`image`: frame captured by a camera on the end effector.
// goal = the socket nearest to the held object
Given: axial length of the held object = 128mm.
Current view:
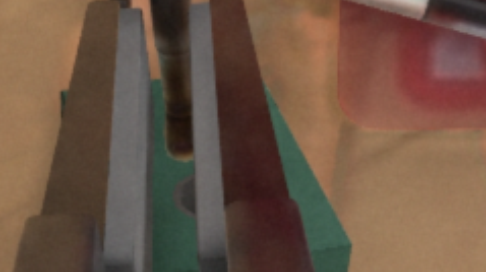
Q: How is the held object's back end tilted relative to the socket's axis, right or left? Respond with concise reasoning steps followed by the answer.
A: Leading end at (185, 148)
20 mm back along its center line: (174, 37)
If it were straight, that would be at (190, 35)
The difference has a component of 16.0 px left
At about 7.23 px/mm, that's 16.0 / 7.23 = 2.2 mm
Its back end leans asin(2.2 / 20) = 6° that way, so its leading end points right
Answer: left
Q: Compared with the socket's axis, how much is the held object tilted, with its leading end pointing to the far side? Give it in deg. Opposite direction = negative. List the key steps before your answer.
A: Leading end at (185, 148)
20 mm back along its center line: (174, 37)
If it were straight, that would be at (190, 35)
The difference has a component of 2.2 px to the near side
At about 3.93 px/mm, that's 2.2 / 3.93 = 0.6 mm
Its back end leans asin(0.6 / 20) = 2° that way, so its leading end points to the far side
Answer: +2
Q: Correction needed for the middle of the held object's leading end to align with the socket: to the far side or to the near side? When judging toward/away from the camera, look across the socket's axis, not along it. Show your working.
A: Leading end at (185, 148), socket at (208, 196)
Gap along the axis ≈ 11.9 mm
Pushed straight in, it lands at (183, 208)
Its miss has a component of 13.9 px to the near side
Scale that way ≈ 4.32 px/mm
Offset = 13.9 / 4.32 = 3.2 mm
Answer: far side
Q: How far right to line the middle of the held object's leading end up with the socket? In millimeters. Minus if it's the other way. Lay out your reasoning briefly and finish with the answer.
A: Leading end at (185, 148), socket at (208, 196)
Gap along the axis ≈ 11.9 mm
Pushed straight in, it lands at (183, 208)
Its miss has a component of 24.7 px left
Scale that way ≈ 6.43 px/mm
Offset = 24.7 / 6.43 = 3.8 mm
Answer: +3.8
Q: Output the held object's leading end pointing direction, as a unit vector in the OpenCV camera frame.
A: [0.08, 0.83, 0.55]
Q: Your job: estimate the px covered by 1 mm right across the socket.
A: 6.4
